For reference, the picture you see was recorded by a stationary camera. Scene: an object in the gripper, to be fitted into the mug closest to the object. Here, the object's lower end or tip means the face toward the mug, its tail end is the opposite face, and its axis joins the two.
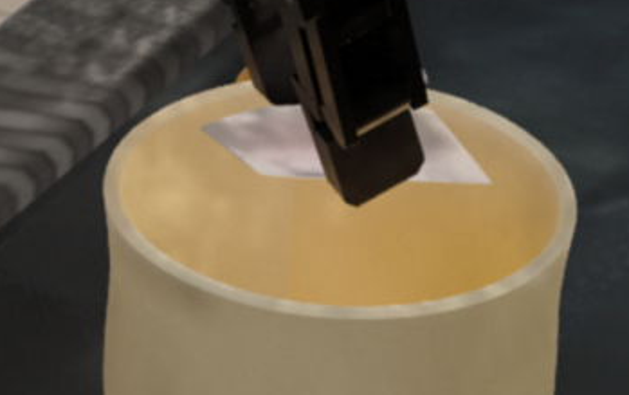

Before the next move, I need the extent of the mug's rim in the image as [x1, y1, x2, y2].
[118, 80, 562, 306]
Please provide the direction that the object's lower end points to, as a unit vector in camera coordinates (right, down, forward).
[-0.32, 0.86, 0.40]
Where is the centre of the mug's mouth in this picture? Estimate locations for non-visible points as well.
[341, 189]
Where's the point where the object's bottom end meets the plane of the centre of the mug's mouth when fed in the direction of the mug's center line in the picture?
[315, 186]
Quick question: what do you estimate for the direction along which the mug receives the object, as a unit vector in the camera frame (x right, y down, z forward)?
[-0.06, 0.87, 0.49]
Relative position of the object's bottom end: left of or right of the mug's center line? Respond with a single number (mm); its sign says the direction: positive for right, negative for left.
-5.0
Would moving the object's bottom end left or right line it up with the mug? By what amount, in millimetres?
right, 5.0 mm
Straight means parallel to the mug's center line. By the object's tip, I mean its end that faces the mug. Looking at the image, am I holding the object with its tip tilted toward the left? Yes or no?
Yes
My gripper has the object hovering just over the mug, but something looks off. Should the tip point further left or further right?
Further right.
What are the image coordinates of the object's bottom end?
[318, 151]
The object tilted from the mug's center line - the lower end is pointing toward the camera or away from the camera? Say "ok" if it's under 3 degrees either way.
toward
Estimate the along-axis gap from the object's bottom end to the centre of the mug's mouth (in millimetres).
8.1 mm
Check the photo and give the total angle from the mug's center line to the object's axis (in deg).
16 degrees
